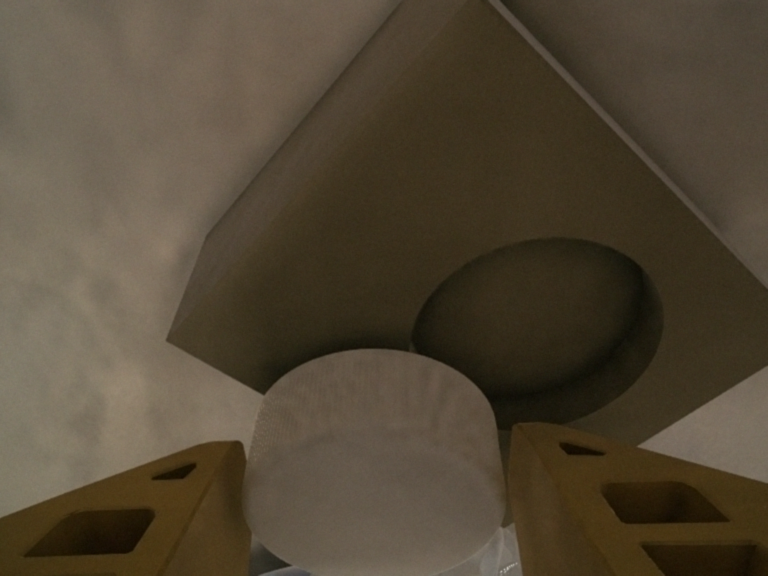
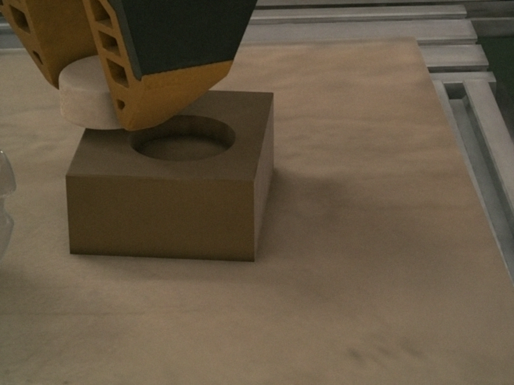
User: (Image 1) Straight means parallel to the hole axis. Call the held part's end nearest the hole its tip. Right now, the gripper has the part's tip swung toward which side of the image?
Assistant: Right
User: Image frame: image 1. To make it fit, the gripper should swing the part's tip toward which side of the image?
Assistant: Left
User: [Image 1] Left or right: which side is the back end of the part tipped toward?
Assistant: Left
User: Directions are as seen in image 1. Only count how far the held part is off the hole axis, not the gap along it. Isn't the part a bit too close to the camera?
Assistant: No
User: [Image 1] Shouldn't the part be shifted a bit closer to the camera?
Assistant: Yes
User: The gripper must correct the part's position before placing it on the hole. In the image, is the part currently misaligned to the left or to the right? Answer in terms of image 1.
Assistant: To the left
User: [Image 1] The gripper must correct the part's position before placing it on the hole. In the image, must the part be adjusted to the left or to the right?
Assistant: To the right
